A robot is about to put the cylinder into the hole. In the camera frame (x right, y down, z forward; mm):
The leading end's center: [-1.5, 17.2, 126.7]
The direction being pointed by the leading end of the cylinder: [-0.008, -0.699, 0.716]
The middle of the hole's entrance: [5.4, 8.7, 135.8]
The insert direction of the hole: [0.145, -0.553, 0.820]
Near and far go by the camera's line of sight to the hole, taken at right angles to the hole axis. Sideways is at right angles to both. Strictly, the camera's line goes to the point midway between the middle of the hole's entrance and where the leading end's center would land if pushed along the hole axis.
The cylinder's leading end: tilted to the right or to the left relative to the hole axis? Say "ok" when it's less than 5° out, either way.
Left
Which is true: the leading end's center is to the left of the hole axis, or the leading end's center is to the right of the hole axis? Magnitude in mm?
Left, 4.6 mm
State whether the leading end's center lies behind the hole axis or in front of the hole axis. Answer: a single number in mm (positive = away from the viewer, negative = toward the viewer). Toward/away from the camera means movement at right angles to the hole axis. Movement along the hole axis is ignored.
+2.7
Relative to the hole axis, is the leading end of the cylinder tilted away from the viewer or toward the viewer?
Toward
